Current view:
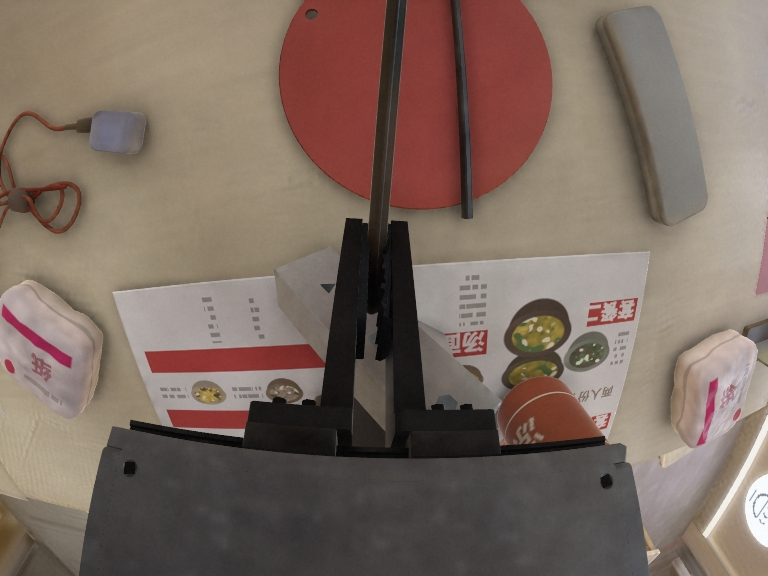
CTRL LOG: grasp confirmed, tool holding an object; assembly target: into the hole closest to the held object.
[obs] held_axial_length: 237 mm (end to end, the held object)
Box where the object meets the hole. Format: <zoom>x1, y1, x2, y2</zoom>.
<zoom>290, 220, 440, 370</zoom>
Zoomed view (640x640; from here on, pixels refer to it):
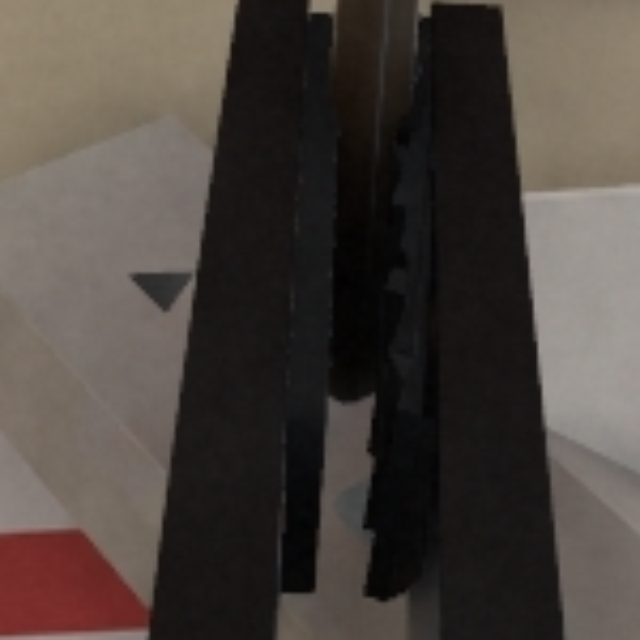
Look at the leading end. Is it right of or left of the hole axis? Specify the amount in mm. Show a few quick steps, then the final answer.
Leading end at (349, 380), hole at (387, 510)
Gap along the axis ≈ 22.5 mm
Pushed straight in, it lands at (333, 529)
Its miss has a component of 51.2 px left
Scale that way ≈ 9.43 px/mm
Offset = 51.2 / 9.43 = 5.4 mm
Answer: 5.4 mm left
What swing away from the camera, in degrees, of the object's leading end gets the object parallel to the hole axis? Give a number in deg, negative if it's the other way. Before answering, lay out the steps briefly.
If it were straight, the object would be seen about 45° from end-on
It's seen about 52° from end-on
Its back end leans 52 - 45 = 7° away from the camera, so its leading end points towards the camera
Answer: 7
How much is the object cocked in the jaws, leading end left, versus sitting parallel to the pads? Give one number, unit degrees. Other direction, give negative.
0
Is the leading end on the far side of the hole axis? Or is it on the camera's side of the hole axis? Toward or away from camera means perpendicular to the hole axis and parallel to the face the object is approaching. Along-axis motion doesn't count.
camera's side
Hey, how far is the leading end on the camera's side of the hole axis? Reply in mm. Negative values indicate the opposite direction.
3.5
